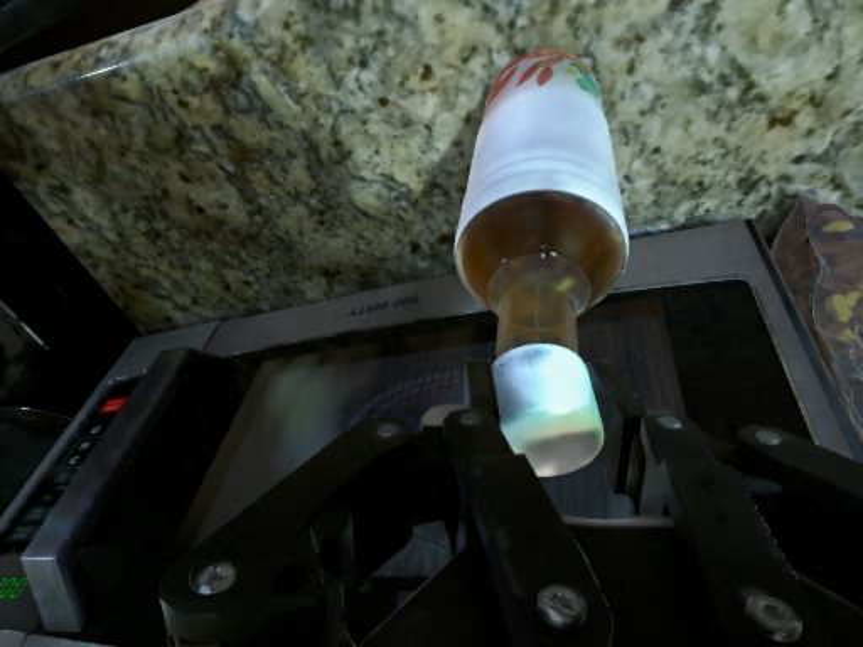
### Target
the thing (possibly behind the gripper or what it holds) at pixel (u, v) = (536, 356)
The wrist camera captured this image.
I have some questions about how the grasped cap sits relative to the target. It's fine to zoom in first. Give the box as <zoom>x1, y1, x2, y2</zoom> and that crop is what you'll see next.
<zoom>430, 280, 630, 480</zoom>
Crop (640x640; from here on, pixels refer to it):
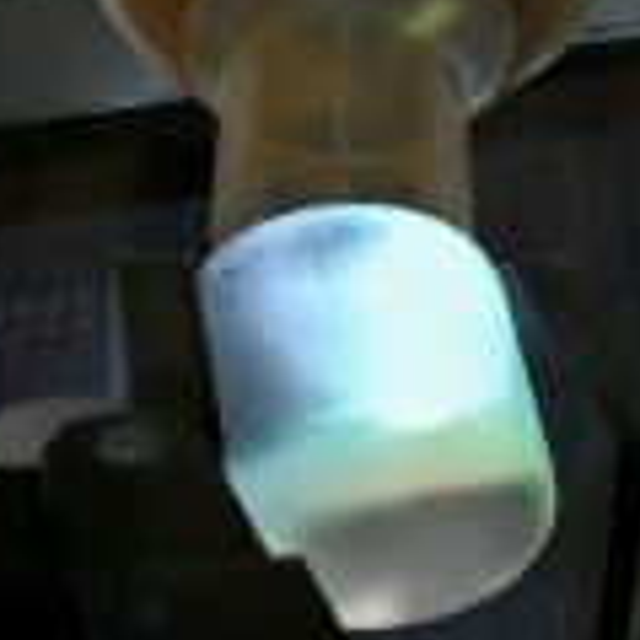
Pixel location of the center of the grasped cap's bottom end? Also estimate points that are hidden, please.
(339,321)
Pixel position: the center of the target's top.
(340,246)
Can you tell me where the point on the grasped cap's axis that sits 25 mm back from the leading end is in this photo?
(373,543)
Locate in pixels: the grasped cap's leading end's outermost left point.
(175,330)
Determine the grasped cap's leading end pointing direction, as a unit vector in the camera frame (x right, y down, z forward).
[0.03, -0.66, 0.75]
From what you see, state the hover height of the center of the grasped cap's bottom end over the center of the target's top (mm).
9.6 mm
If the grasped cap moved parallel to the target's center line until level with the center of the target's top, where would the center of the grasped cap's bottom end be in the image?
(340,246)
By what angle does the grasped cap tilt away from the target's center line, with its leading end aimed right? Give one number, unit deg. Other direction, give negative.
-7
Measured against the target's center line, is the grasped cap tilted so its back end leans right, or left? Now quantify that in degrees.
Right, 7°
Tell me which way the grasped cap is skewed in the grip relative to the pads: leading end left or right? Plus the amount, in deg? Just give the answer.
0°
